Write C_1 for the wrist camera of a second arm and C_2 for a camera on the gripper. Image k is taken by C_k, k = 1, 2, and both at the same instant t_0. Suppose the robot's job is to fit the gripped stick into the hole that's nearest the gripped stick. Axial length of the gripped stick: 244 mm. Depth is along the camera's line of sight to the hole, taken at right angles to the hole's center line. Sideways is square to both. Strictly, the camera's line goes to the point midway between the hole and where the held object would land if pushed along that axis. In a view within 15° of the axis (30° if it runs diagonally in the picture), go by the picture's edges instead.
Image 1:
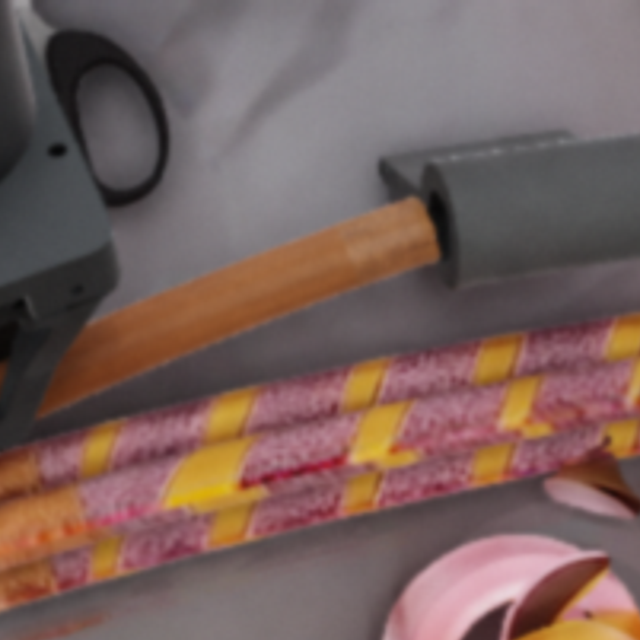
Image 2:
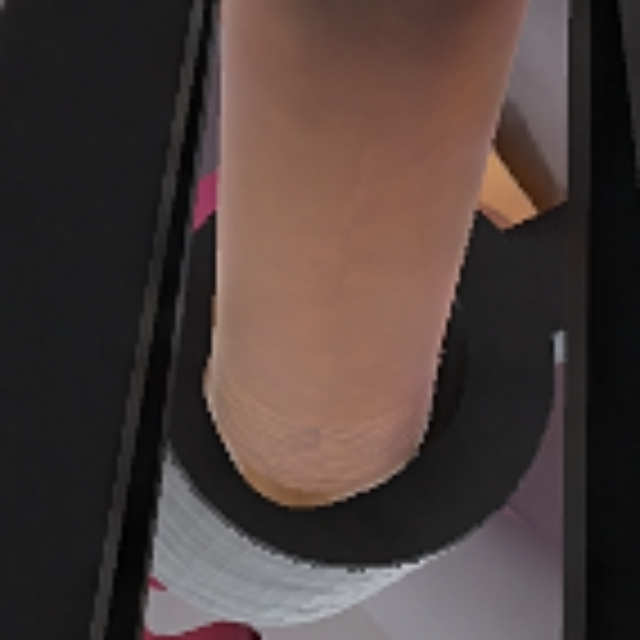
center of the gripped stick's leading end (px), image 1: (428, 227)
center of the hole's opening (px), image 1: (439, 225)
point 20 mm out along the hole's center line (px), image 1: (363, 239)
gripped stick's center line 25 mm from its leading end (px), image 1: (335, 260)
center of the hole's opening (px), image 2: (354, 360)
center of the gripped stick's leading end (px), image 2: (318, 397)
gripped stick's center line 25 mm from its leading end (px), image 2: (331, 304)
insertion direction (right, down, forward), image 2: [-0.16, 0.31, 0.94]
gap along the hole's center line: 4.2 mm
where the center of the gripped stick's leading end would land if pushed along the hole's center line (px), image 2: (311, 404)
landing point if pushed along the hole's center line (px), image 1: (444, 224)
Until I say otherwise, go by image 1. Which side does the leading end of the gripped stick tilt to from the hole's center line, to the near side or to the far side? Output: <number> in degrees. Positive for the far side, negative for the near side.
-1
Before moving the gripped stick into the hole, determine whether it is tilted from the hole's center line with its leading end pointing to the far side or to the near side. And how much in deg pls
1° to the near side
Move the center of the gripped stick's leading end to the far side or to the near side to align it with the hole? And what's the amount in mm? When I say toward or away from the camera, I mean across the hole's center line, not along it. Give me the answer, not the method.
5.4 mm to the far side
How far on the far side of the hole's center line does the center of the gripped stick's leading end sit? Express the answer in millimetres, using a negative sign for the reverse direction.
-5.4
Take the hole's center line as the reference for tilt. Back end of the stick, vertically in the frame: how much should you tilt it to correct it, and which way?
9°, up
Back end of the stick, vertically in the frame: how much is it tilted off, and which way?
9°, down
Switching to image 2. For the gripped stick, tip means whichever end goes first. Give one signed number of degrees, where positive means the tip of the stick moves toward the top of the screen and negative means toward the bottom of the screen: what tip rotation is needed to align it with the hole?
7
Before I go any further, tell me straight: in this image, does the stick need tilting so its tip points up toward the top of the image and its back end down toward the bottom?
Yes
